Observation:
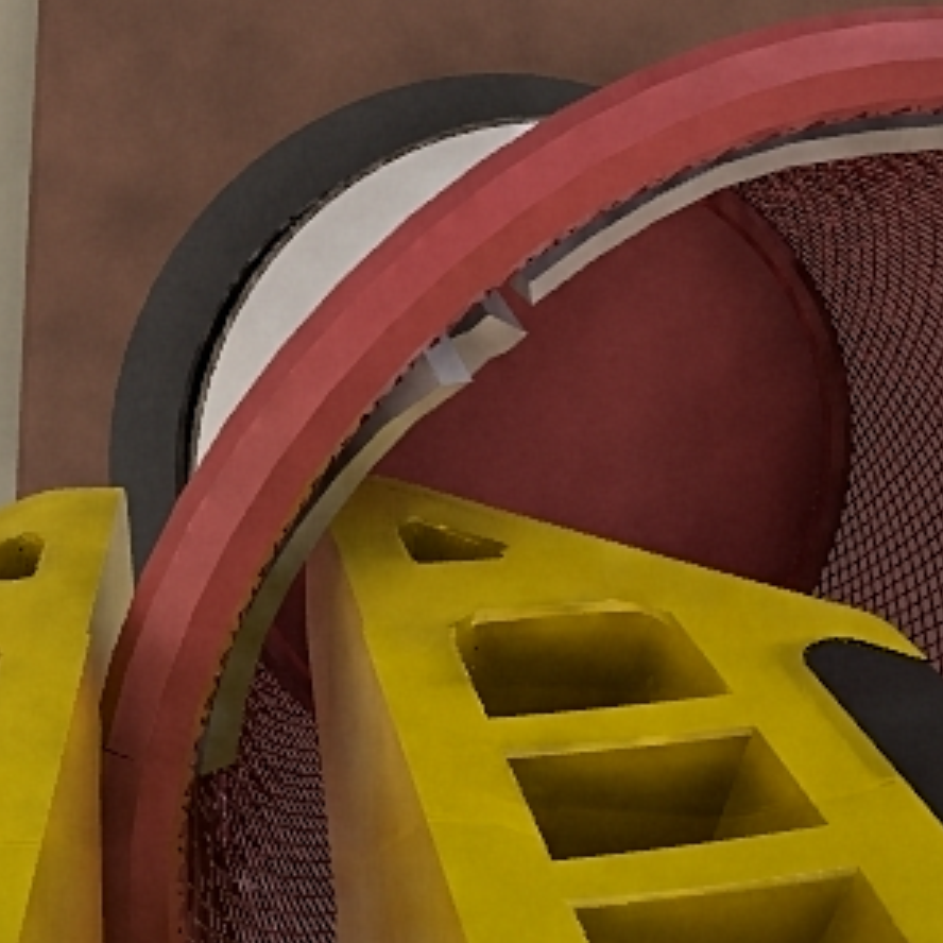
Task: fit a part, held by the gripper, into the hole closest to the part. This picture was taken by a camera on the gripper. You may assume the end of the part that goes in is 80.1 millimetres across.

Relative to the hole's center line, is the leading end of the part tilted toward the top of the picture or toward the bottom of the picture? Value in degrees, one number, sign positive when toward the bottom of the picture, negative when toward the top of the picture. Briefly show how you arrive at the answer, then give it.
Leading end at (536, 464)
30 mm back along its center line: (605, 533)
If it were straight, that would be at (578, 504)
The difference has a component of 30.7 px toward the bottom of the picture
At about 10.18 px/mm, that's 30.7 / 10.18 = 3.0 mm
Its tail end leans asin(3.0 / 30) = 6° that way, so its leading end points toward the top of the picture
Final answer: -6
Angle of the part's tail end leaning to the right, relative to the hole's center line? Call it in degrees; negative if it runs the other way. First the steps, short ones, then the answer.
Leading end at (536, 464)
30 mm back along its center line: (605, 533)
If it were straight, that would be at (578, 504)
The difference has a component of 27.7 px to the right
At about 10.1 px/mm, that's 27.7 / 10.1 = 2.7 mm
Its tail end leans asin(2.7 / 30) = 5° that way, so its leading end points to the left
Final answer: 5
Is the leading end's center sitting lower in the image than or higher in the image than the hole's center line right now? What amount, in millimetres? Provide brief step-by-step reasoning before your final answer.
Leading end at (536, 464), hole at (497, 463)
Gap along the axis ≈ 14.8 mm
Pushed straight in, it lands at (520, 449)
Its miss has a component of 13.9 px toward the top of the picture
Scale that way ≈ 7.93 px/mm
Offset = 13.9 / 7.93 = 1.8 mm
Final answer: 1.8 mm higher
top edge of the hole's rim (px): (496, 139)
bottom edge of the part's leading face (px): (518, 779)
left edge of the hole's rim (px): (174, 464)
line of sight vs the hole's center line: 10°
